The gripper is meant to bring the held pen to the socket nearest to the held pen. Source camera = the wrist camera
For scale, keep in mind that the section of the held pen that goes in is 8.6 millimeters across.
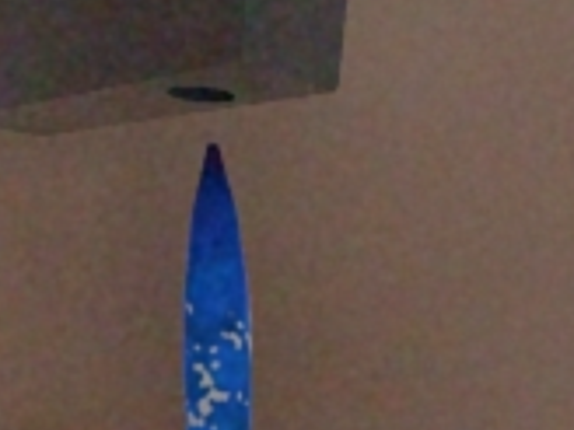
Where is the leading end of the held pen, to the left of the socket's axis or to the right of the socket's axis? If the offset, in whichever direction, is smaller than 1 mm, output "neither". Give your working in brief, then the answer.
Leading end at (212, 143), socket at (200, 94)
Gap along the axis ≈ 5.9 mm
Pushed straight in, it lands at (215, 101)
Its miss has a component of 15.6 px to the right
Scale that way ≈ 6.75 px/mm
Offset = 15.6 / 6.75 = 2.3 mm
So: right

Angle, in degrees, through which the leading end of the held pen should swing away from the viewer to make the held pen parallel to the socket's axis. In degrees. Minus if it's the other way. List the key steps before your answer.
If it were straight, the held pen would be seen about 81° from end-on
It's seen about 81° from end-on
Its rear end leans 81 - 81 = 0°
So: 0

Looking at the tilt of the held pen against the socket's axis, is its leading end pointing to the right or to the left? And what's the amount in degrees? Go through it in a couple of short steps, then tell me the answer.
Leading end at (212, 143)
30 mm back along its center line: (216, 345)
If it were straight, that would be at (198, 344)
The difference has a component of 18.0 px to the right
At about 6.27 px/mm, that's 18.0 / 6.27 = 2.9 mm
Its rear end leans asin(2.9 / 30) = 6° that way, so its leading end points to the left
So: left, 6°
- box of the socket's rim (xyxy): [166, 86, 234, 102]
